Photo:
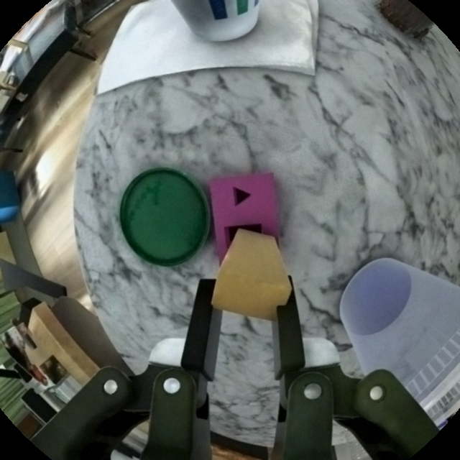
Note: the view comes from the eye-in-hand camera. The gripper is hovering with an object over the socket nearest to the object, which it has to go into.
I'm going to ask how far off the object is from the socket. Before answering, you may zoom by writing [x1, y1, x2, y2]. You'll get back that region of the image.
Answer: [190, 200, 310, 320]
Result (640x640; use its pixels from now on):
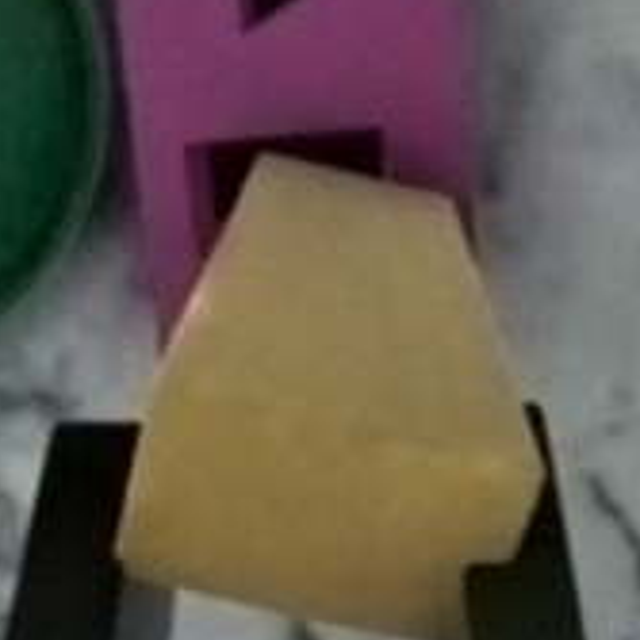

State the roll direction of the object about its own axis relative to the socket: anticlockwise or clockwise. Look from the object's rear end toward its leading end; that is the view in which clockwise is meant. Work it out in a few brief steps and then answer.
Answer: Across its leading end, its midline runs from (248, 204) to (437, 250)
Matched to the socket, that would run from (246, 235) to (440, 220)
So it's rolled about 19° clockwise
Final answer: Clockwise

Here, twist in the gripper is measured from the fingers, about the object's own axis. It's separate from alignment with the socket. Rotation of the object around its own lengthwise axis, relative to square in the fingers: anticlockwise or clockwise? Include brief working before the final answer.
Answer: Across its leading end, its midline runs from (248, 204) to (437, 250)
Square in the fingers, that would run from (245, 229) to (440, 225)
So it's rolled about 15° clockwise
Final answer: Clockwise

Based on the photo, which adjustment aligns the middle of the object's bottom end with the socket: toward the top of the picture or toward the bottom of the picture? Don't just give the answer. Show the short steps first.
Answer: Leading end at (342, 227), socket at (288, 195)
Gap along the axis ≈ 2.2 mm
Pushed straight in, it lands at (342, 223)
Its miss has a component of 27.2 px toward the bottom of the picture
Scale that way ≈ 7.47 px/mm
Offset = 27.2 / 7.47 = 3.6 mm
Final answer: Up
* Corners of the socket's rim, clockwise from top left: (182, 144), (384, 126), (393, 245), (196, 260)
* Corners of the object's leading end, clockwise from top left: (260, 149), (452, 196), (422, 303), (235, 257)
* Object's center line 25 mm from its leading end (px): (339, 288)
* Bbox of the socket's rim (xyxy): [182, 126, 393, 260]
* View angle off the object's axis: 15 deg
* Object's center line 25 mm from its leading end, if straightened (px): (342, 286)
